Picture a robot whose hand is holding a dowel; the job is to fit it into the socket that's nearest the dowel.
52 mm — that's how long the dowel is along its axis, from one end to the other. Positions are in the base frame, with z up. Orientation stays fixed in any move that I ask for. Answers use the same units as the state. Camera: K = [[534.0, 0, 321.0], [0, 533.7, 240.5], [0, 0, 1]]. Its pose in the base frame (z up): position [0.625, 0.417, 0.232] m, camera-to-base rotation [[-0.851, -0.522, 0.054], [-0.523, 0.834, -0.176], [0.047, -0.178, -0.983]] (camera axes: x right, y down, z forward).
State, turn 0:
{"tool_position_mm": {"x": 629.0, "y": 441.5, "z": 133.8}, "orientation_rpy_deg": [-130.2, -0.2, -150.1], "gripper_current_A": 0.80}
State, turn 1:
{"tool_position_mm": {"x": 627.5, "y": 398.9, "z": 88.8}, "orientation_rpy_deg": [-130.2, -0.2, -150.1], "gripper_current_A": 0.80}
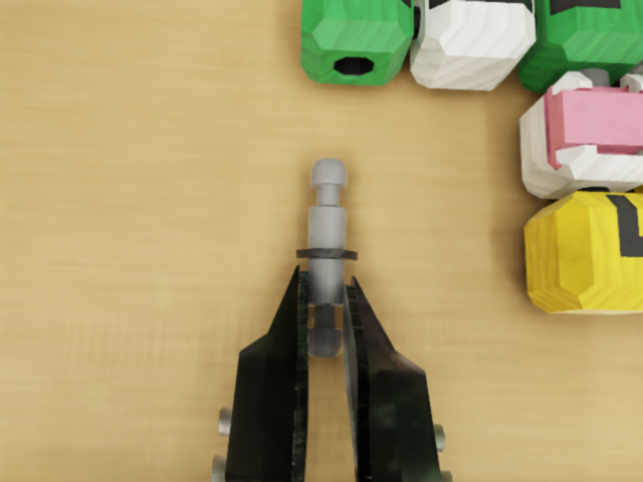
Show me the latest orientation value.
[-130.2, -0.2, -150.1]

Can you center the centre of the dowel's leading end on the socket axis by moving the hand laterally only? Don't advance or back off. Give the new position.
{"x": 622.5, "y": 396.2, "z": 93.7}

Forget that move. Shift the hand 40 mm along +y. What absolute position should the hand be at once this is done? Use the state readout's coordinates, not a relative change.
{"x": 627.5, "y": 438.9, "z": 88.8}
